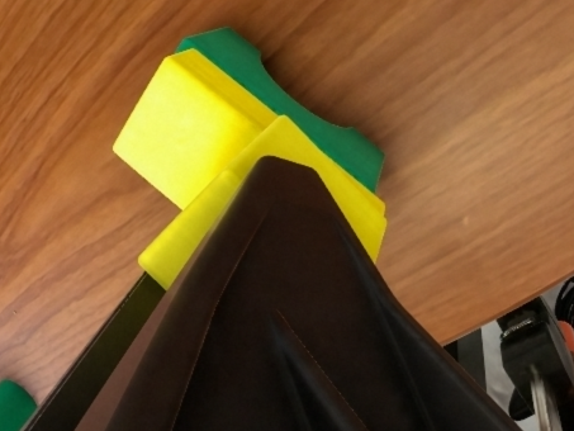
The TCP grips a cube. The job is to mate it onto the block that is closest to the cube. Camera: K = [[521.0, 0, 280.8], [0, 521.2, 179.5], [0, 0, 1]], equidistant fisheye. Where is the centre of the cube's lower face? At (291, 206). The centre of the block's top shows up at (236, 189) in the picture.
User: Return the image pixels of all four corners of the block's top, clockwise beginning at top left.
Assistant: (164, 54), (383, 233), (302, 310), (108, 150)
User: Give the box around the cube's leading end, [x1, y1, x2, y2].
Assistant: [201, 110, 390, 286]
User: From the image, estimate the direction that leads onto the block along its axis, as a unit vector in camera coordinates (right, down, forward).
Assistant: [0.27, -0.36, 0.89]
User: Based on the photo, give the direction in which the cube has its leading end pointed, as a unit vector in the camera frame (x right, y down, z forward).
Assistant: [0.32, -0.42, 0.85]
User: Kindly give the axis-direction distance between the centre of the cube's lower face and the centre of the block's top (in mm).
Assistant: 4 mm
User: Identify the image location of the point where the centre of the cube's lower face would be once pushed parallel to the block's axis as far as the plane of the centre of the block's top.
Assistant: (295, 199)
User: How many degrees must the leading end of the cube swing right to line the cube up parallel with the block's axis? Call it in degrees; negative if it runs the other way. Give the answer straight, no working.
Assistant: -3
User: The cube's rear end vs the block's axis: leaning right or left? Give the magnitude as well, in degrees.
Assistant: left, 3 deg
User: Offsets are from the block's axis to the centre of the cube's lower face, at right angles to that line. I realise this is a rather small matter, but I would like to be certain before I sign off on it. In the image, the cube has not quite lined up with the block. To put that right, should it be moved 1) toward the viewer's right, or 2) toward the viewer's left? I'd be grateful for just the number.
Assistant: 2
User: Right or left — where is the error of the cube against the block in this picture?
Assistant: Right
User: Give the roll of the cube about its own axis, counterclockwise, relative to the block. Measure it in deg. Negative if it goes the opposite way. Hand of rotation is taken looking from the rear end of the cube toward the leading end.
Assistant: -7
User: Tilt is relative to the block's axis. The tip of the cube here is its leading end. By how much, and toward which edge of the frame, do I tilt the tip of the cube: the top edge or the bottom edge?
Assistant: 4° toward the bottom edge
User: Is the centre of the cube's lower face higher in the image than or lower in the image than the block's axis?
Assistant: lower
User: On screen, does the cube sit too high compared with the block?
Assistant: No
